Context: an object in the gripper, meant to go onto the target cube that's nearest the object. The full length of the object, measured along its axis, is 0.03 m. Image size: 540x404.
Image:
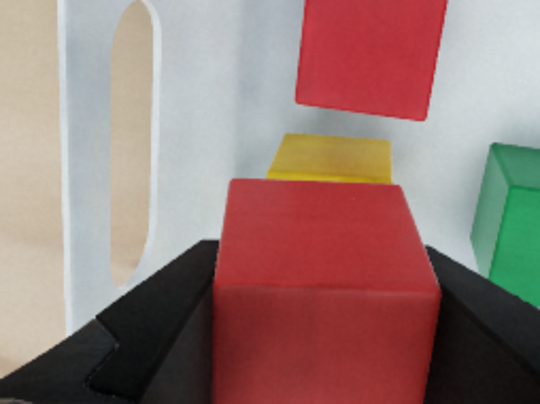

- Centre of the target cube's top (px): (326, 232)
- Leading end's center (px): (310, 251)
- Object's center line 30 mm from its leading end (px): (321, 377)
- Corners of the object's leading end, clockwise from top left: (228, 174), (402, 181), (384, 321), (226, 316)
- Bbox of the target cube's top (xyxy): [264, 170, 393, 293]
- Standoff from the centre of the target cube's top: 36 mm
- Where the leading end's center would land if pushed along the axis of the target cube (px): (327, 173)
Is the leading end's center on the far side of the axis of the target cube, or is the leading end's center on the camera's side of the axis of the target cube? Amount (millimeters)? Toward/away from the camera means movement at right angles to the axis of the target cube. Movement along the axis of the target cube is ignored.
Camera's side, 15 mm
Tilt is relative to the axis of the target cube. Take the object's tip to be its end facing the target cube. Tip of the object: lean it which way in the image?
Right
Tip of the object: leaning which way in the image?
Left
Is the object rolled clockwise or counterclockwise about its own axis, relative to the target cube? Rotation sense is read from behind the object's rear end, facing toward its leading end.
Clockwise
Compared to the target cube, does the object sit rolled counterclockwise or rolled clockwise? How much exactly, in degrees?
Clockwise, 2°
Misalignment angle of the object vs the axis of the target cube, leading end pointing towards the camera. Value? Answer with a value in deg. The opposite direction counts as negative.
+3
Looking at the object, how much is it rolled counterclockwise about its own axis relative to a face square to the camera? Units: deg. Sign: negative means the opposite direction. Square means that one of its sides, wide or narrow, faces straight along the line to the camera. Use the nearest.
-8
